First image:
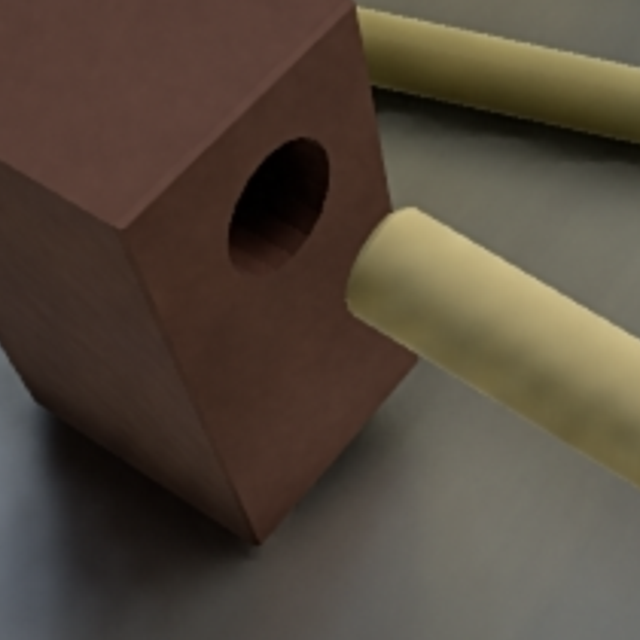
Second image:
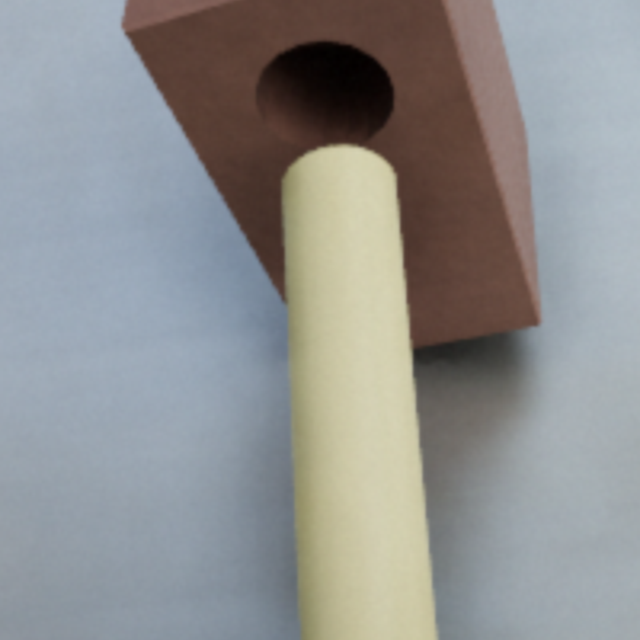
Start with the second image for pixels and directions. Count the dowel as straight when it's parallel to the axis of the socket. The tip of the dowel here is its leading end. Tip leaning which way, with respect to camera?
Toward the camera.
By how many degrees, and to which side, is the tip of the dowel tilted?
5° to the left
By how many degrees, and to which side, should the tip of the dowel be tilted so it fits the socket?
5° to the right
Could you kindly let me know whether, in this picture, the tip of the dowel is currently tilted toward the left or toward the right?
The tip is tilted toward the left.
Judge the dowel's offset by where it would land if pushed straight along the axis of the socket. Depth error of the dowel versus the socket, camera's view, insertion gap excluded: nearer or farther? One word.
farther
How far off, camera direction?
0.7 mm too far from the camera.
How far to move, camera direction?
0.7 mm toward the camera.
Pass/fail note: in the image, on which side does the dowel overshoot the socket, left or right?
Right
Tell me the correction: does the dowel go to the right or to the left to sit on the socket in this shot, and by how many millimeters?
To the left, 1.3 millimeters
